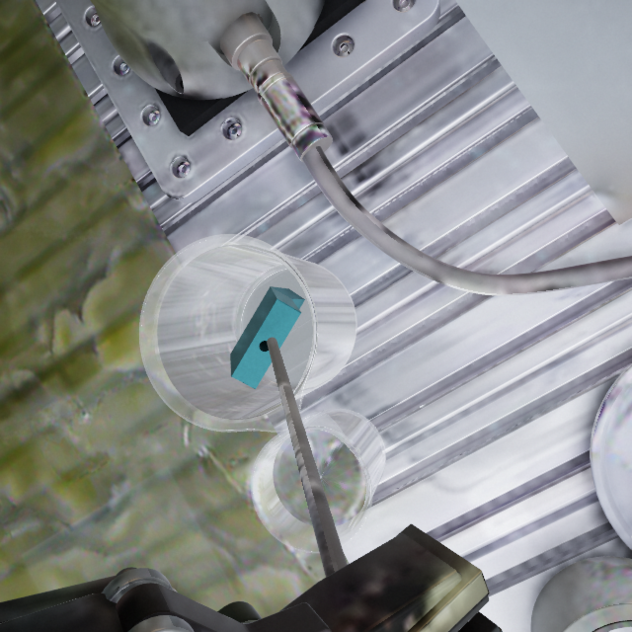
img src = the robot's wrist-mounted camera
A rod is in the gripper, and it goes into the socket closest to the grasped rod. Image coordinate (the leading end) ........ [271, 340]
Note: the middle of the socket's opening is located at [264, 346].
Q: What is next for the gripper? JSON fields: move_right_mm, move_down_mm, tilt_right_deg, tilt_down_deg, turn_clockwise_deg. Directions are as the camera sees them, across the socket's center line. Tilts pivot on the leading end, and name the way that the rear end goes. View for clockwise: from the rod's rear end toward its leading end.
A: {"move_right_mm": -2.8, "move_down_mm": 5.8, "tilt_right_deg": 0, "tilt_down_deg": -3, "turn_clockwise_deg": 0}

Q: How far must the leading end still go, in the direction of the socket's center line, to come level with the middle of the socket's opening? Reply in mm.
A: Can't tell exactly from nearly end-on: probably 0 to 26 mm. A side view would settle it.

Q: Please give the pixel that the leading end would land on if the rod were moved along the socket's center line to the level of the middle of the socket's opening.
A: [269, 335]

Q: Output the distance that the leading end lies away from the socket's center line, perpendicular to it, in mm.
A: 6.5 mm
